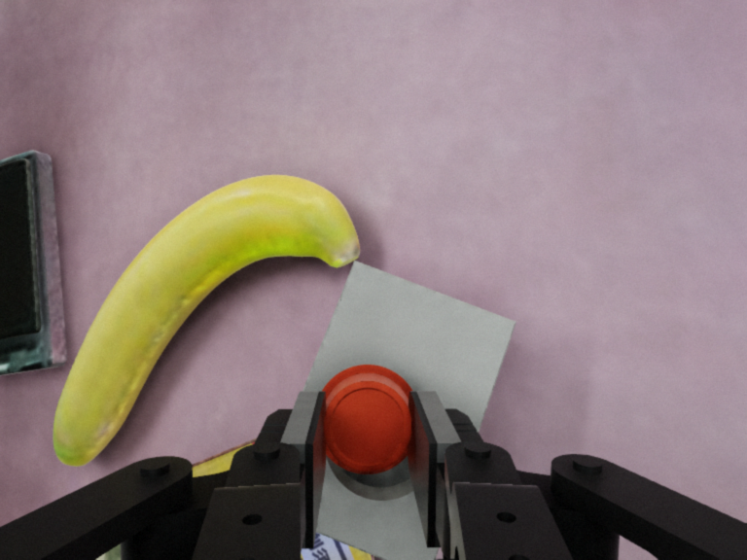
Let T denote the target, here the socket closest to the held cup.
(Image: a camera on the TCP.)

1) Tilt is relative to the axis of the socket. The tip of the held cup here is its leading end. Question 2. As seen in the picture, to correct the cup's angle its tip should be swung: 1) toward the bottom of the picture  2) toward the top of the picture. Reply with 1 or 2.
2
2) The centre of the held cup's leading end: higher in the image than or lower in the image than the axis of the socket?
Higher
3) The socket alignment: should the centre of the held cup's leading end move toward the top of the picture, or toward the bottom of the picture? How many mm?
Down, 6.6 mm
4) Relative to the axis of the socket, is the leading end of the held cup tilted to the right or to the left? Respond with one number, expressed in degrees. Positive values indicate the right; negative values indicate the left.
0
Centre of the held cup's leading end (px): [367, 418]
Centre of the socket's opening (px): [381, 439]
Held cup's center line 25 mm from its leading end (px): [367, 424]
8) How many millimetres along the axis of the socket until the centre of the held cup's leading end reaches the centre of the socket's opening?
Unclear from nearly end-on: roughly 0 to 11 mm. A look from the side would help.
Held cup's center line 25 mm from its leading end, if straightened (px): [366, 427]
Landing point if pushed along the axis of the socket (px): [367, 417]
